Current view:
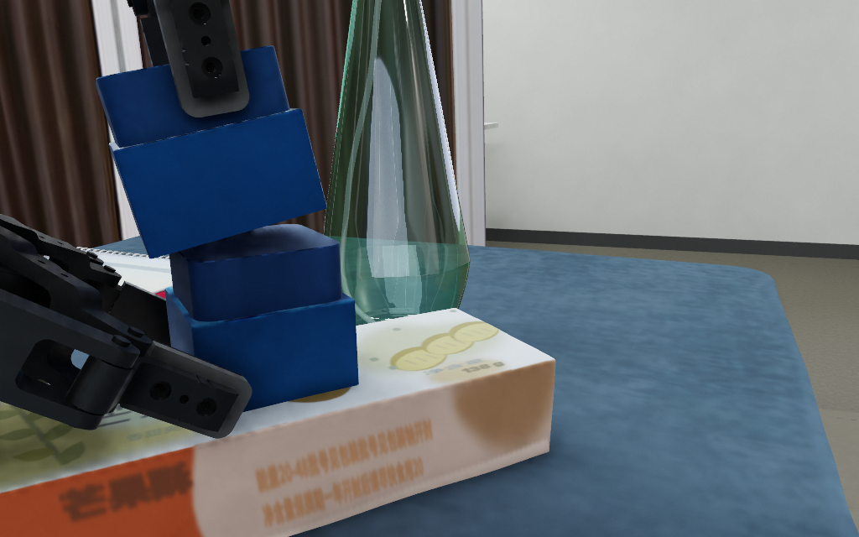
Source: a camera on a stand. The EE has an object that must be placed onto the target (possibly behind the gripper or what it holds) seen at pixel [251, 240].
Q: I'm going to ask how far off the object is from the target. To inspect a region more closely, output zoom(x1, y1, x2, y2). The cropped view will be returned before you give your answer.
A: zoom(0, 50, 370, 420)
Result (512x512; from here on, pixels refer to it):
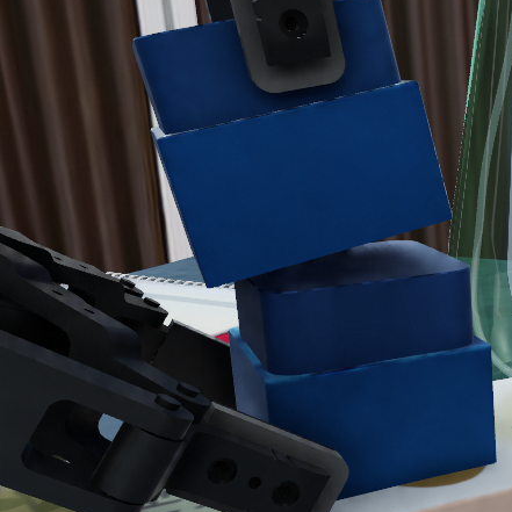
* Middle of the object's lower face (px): (315, 234)
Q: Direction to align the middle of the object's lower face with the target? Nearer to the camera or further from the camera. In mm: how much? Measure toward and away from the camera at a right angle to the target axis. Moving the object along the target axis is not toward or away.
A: 6.3 mm further
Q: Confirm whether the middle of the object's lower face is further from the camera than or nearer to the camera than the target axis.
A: Nearer
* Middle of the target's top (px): (348, 262)
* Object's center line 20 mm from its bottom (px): (294, 166)
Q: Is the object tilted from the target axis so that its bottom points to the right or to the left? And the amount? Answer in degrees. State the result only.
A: 11 deg right
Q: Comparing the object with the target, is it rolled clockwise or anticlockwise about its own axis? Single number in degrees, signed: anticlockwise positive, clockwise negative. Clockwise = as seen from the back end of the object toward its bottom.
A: -3
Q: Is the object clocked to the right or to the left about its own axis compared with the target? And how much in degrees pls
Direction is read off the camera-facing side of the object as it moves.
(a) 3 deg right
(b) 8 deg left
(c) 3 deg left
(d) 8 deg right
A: c
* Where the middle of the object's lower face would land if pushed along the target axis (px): (318, 269)
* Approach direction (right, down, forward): [0.02, 0.97, 0.24]
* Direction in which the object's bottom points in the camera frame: [0.19, 0.93, 0.31]
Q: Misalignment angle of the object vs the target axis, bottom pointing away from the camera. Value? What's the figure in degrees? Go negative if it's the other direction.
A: +2
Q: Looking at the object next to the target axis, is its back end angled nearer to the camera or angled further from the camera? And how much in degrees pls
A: 2 deg nearer
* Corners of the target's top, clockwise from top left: (226, 257), (411, 238), (480, 268), (263, 295)
